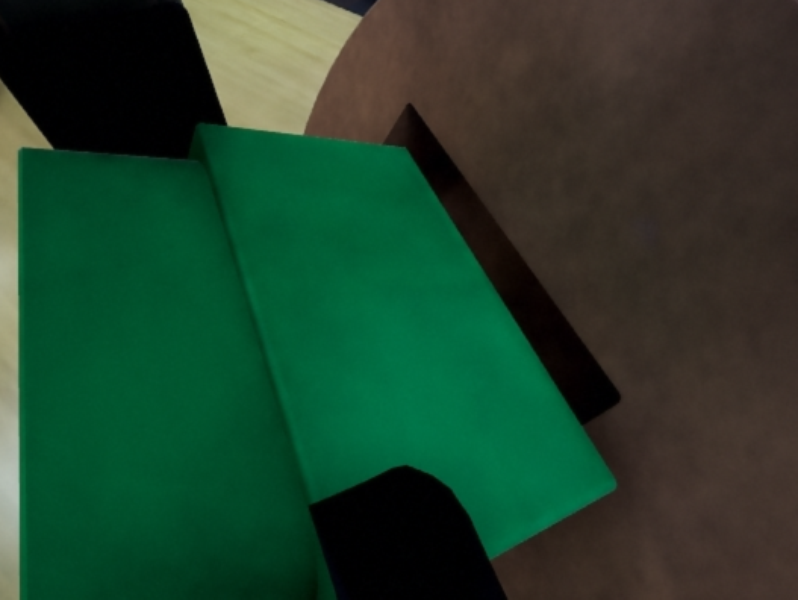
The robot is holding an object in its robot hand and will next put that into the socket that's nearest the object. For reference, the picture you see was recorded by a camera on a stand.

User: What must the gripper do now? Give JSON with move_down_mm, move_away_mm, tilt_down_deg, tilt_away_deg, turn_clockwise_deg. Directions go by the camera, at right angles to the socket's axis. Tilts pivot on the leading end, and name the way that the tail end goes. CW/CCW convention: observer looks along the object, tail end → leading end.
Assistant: {"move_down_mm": -9.2, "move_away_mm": 3.6, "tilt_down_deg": 0, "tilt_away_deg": -3, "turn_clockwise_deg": 0}
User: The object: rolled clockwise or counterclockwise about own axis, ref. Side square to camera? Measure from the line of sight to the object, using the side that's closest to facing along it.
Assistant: Counterclockwise
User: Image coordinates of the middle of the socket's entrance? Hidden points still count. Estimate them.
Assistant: (440, 281)
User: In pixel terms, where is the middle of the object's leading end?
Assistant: (438, 333)
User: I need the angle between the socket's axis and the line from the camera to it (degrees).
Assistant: 45°
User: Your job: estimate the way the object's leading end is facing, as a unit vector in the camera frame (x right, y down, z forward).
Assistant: [0.81, -0.01, 0.59]
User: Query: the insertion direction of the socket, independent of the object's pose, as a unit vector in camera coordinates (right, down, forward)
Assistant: [0.78, 0.00, 0.63]
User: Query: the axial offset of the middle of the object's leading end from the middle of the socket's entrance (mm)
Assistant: 6 mm
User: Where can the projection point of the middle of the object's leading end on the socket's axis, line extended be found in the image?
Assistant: (418, 283)
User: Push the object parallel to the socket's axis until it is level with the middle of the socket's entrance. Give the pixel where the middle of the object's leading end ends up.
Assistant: (461, 330)
